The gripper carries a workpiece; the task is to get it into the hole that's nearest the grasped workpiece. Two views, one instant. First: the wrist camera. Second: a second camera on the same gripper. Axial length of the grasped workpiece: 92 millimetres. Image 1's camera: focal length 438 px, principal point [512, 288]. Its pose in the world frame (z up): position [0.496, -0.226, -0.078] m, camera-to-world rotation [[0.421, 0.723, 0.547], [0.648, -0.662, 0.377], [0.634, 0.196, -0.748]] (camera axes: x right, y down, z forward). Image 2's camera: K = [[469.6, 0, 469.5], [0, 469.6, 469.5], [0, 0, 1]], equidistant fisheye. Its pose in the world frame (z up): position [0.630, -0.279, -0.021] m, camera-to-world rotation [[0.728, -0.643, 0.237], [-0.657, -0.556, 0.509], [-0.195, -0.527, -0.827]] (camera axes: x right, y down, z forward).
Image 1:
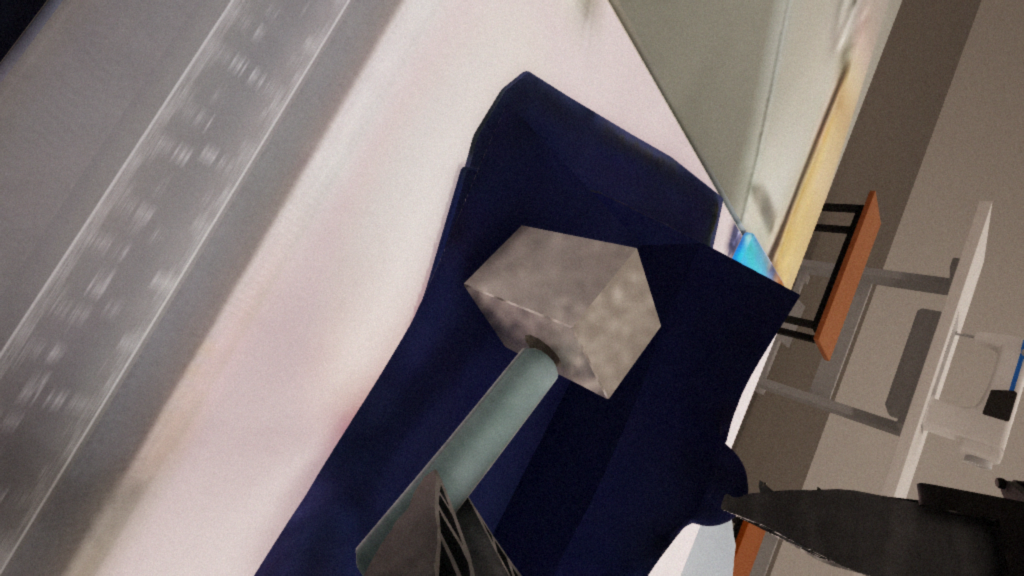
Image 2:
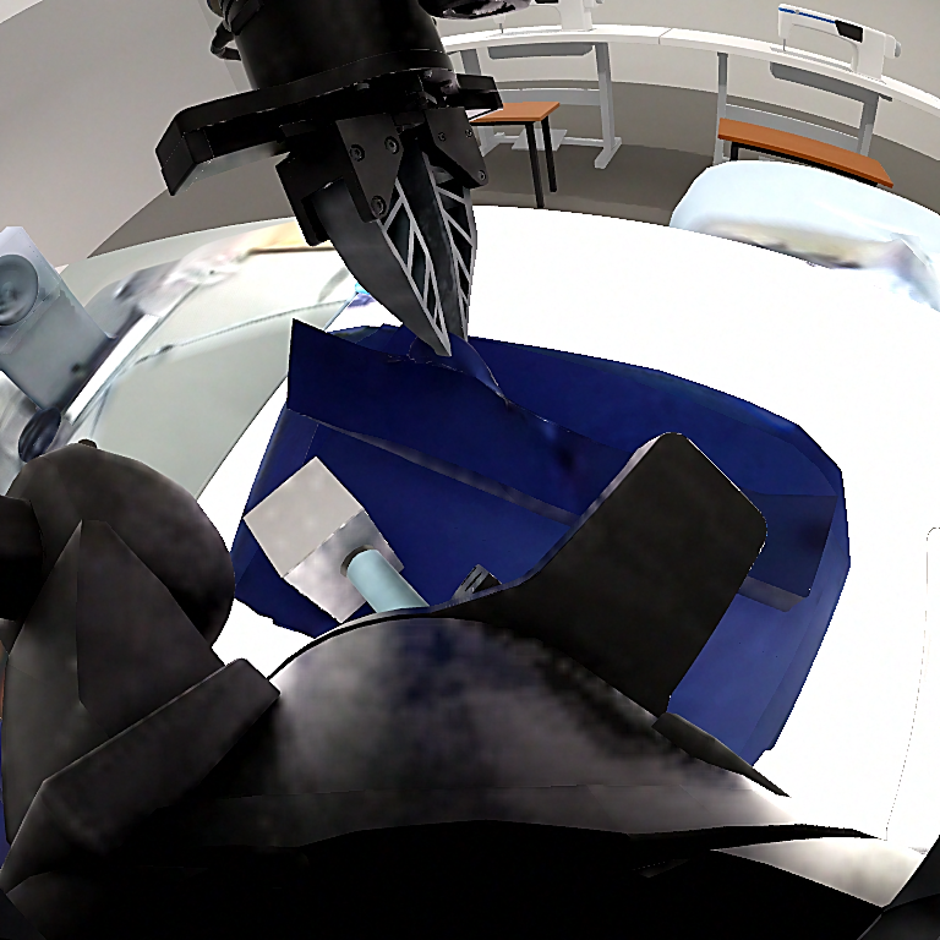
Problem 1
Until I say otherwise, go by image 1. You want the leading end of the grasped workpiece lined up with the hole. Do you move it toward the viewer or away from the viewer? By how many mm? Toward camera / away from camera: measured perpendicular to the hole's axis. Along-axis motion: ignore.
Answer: away, 1 mm
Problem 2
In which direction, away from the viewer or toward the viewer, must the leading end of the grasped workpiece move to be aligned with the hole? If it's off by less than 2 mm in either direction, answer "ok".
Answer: ok
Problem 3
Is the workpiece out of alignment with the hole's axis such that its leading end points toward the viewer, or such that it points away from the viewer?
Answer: away
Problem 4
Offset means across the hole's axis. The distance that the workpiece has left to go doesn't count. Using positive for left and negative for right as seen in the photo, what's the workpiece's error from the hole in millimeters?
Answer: -2 mm
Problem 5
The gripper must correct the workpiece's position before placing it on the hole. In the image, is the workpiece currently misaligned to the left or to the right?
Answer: To the right
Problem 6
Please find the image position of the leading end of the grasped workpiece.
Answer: [543, 358]
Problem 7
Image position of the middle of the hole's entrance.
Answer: [542, 350]
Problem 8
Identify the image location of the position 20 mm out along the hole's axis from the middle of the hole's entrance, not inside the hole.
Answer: [510, 389]
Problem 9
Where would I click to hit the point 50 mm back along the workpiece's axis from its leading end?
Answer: [459, 464]
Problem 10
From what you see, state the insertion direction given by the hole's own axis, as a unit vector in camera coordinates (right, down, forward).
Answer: [0.64, -0.68, 0.36]
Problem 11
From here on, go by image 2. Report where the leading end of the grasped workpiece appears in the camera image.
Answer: [360, 561]
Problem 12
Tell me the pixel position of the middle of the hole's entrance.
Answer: [358, 561]
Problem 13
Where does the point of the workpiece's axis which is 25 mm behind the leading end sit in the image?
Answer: [394, 600]
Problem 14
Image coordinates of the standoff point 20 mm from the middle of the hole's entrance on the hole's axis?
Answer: [385, 592]
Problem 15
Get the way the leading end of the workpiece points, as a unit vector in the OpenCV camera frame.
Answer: [-0.66, -0.53, 0.53]
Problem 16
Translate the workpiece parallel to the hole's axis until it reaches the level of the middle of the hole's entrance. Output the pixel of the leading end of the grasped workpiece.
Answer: [357, 558]
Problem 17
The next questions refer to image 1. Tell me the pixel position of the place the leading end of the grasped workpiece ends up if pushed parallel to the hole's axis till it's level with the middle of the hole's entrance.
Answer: [547, 354]
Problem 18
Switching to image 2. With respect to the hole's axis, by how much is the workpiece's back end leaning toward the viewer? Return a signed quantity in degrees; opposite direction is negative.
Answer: 2
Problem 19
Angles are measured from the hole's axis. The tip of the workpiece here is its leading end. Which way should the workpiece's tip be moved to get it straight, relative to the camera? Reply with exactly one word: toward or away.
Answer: toward
